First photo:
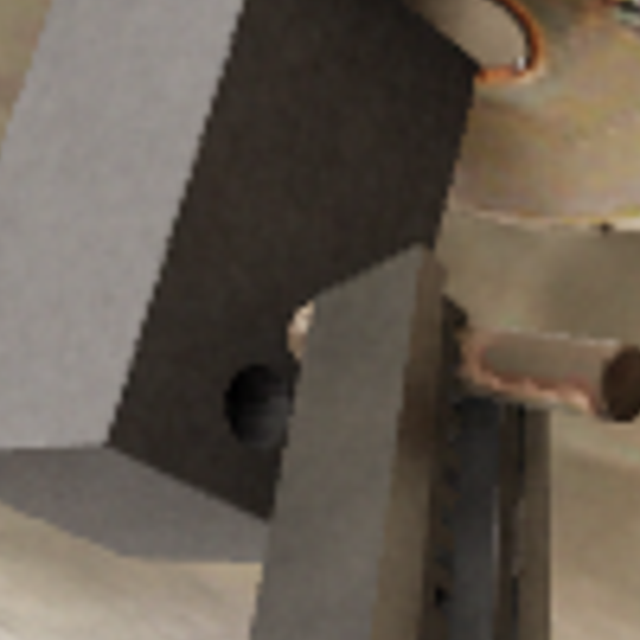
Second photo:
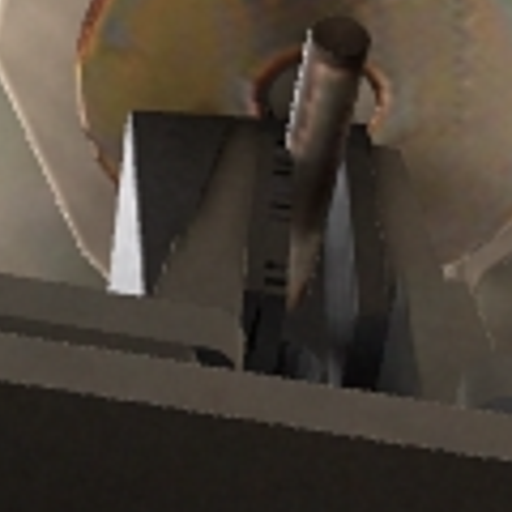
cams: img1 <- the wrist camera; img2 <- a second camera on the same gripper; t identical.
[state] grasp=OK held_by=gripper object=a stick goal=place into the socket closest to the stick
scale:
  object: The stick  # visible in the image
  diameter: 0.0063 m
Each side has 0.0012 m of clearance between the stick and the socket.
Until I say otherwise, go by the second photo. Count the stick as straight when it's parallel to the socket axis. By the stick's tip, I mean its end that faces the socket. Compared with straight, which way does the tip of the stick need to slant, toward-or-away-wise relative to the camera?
Toward the camera
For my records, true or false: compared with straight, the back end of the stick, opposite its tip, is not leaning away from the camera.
True
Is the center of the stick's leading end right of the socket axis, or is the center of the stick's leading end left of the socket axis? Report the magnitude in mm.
2.2 mm left
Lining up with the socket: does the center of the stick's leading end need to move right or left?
Right
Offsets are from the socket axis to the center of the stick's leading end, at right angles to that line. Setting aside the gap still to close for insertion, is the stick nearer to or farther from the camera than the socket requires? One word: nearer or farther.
farther
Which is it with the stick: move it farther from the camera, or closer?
Move it closer to the camera, 7.0 mm.
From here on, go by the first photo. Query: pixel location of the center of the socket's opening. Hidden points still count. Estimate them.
[258, 406]
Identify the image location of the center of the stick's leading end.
[313, 334]
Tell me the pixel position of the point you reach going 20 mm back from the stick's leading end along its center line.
[441, 354]
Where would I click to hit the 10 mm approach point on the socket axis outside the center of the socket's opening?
[326, 401]
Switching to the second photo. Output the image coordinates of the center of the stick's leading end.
[283, 289]
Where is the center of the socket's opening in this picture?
[286, 366]
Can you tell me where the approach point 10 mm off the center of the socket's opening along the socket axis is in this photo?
[299, 305]
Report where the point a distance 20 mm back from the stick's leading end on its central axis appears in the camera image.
[307, 183]
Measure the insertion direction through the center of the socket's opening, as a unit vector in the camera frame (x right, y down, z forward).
[-0.18, 0.75, 0.63]
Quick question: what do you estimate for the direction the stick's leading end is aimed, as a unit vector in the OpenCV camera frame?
[-0.17, 0.61, 0.78]
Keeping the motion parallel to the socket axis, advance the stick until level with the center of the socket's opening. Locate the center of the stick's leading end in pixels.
[276, 324]
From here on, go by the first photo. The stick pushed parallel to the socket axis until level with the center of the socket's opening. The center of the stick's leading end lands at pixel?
[274, 339]
